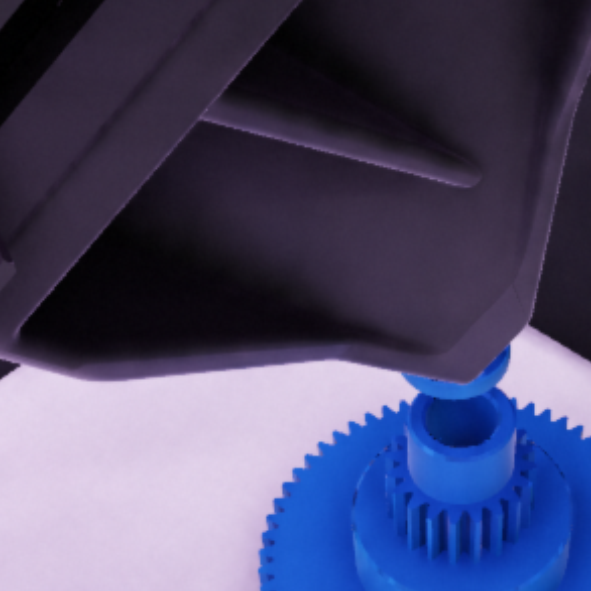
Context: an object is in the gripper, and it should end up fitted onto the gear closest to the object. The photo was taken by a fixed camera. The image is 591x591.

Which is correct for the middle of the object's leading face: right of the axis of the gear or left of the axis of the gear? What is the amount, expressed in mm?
Left, 1.2 mm

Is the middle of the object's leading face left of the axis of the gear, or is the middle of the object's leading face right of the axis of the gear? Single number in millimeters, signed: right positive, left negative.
-1.2

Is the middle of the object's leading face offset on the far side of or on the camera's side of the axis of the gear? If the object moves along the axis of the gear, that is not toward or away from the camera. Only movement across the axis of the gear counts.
Camera's side

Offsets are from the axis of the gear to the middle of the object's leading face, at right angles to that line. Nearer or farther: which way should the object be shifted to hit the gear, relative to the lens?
Farther

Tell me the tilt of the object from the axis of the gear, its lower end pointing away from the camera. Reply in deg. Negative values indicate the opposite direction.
+1
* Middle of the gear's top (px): (461, 416)
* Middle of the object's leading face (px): (453, 357)
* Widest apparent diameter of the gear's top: 110 px
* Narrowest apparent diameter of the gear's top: 85 px
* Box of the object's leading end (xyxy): [396, 316, 509, 402]
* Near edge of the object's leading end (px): (452, 402)
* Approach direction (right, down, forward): [-0.08, 0.68, 0.73]
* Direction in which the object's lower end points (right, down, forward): [-0.09, 0.67, 0.74]
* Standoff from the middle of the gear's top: 15.8 mm
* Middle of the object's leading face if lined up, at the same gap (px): (462, 340)
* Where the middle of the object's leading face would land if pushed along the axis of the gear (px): (453, 433)
